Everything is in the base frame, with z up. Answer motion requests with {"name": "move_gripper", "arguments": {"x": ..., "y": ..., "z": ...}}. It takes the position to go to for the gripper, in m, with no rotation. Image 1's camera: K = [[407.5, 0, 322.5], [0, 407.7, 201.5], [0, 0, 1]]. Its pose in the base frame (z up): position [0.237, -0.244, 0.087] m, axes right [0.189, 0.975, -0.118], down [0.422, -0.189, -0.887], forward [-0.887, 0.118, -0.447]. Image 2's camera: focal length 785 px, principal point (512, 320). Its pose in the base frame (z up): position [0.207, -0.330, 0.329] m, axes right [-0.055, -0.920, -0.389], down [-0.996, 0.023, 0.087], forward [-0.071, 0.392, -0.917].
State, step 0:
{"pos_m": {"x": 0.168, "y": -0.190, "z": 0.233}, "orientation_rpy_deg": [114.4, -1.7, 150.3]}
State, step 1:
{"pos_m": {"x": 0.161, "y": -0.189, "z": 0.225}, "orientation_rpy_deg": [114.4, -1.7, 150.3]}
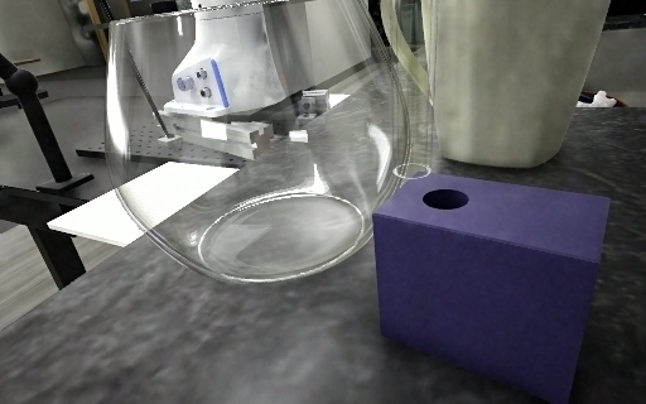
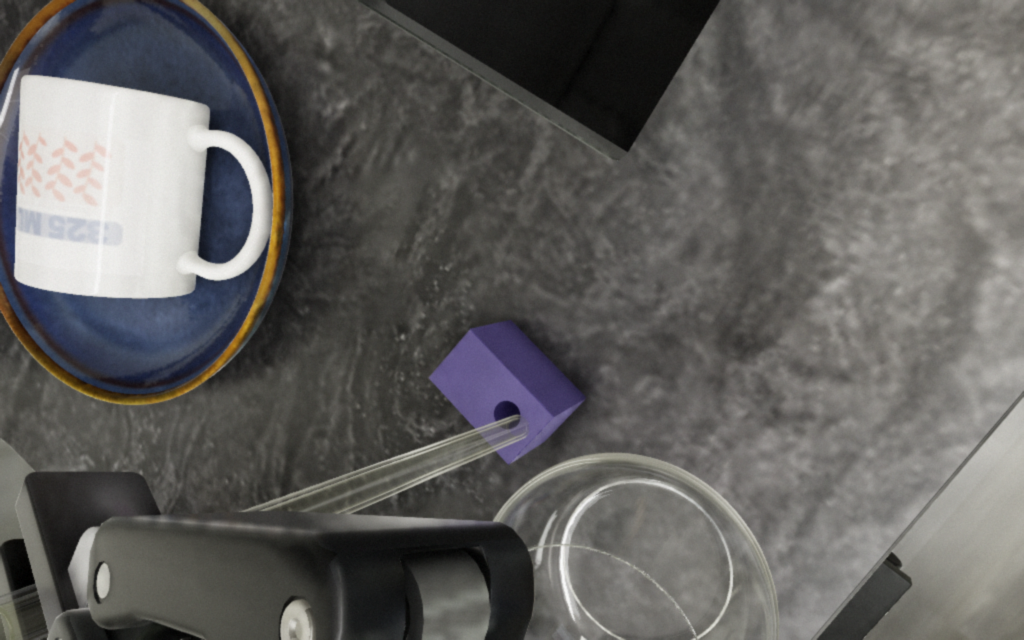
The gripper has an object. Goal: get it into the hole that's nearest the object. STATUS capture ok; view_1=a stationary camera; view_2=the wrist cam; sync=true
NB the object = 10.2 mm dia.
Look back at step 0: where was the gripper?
{"x": 0.168, "y": -0.190, "z": 0.233}
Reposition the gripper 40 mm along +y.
{"name": "move_gripper", "arguments": {"x": 0.161, "y": -0.149, "z": 0.225}}
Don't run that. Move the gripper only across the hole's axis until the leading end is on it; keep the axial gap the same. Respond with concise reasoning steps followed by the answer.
Now at {"x": 0.161, "y": -0.189, "z": 0.225}
Move by {"x": 0.003, "y": 0.008, "z": 0.000}
x: 0.161 + 0.003 = 0.164
y: -0.189 + 0.008 = -0.181
z: 0.225 + 0.000 = 0.225
=> {"name": "move_gripper", "arguments": {"x": 0.164, "y": -0.181, "z": 0.225}}
